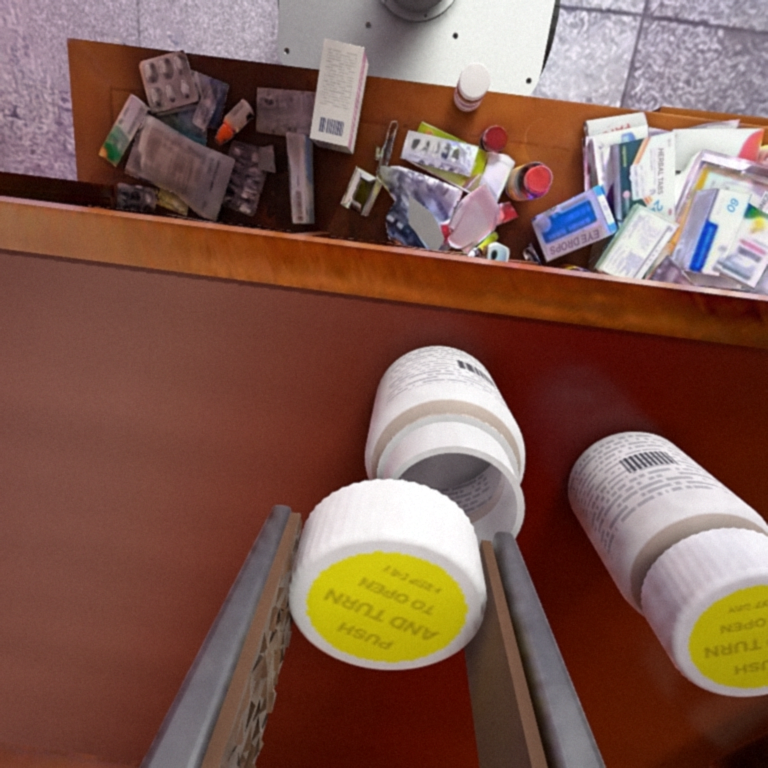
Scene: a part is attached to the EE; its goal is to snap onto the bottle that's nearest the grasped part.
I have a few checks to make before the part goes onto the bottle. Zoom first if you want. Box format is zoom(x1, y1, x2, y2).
zoom(260, 330, 690, 760)
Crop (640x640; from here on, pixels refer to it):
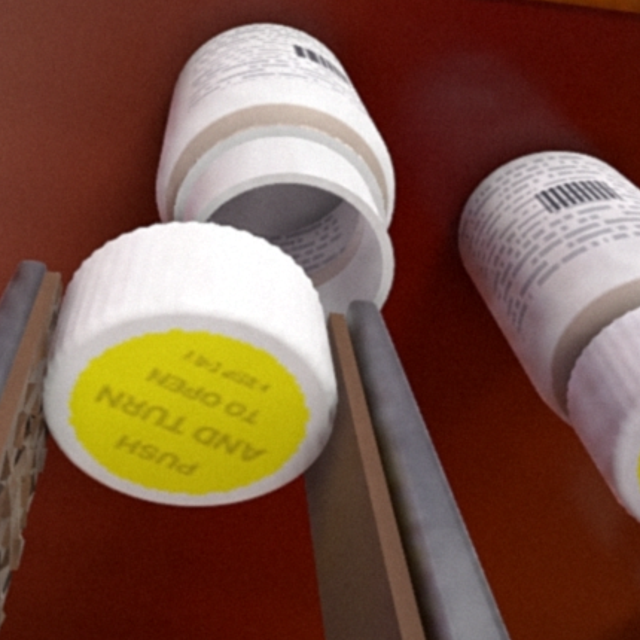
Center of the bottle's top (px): (285, 269)
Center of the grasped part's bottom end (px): (191, 326)
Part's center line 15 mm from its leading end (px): (187, 418)
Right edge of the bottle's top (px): (394, 267)
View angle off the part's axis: 46 degrees
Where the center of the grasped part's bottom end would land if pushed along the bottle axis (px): (192, 306)
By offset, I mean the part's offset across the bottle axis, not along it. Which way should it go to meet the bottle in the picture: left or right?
Right
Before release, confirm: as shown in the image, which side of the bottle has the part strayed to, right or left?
Left
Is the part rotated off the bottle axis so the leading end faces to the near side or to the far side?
Near side
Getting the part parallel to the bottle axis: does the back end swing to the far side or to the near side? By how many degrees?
Near side, 8 degrees
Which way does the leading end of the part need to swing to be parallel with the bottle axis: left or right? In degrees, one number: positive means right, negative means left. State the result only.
0
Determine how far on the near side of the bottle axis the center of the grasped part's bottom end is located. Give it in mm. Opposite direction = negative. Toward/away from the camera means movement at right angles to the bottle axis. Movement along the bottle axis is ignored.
-6.1
